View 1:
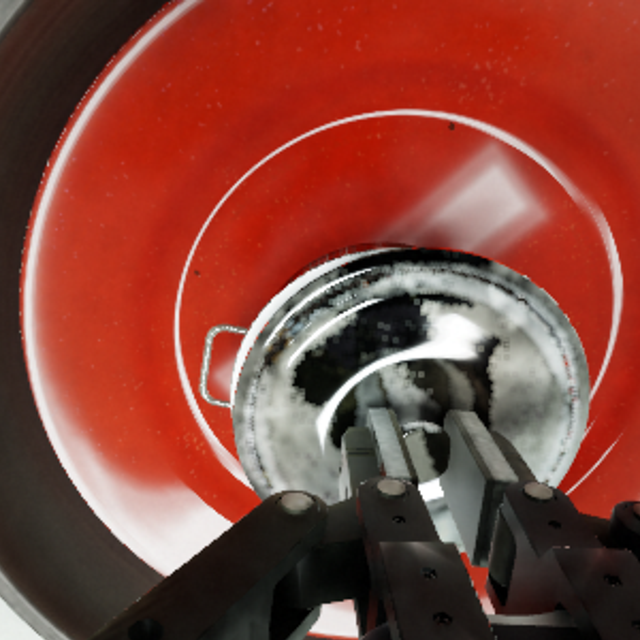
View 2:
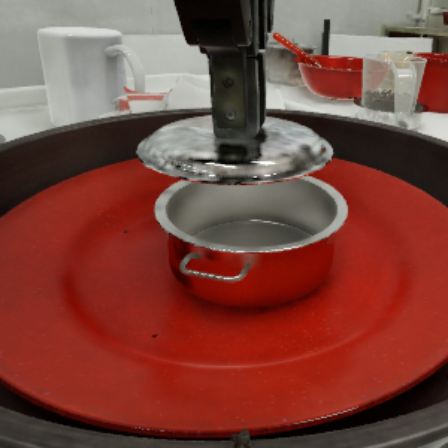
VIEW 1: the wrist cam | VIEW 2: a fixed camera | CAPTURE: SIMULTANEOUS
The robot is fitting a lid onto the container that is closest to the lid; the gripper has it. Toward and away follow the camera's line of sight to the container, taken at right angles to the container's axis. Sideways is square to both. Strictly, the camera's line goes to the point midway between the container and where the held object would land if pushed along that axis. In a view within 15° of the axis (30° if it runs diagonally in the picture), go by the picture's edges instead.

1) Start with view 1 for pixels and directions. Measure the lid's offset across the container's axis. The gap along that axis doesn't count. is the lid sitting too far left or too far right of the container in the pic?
too far right

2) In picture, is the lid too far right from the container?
Yes

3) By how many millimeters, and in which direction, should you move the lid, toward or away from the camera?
7.4 mm away from the camera
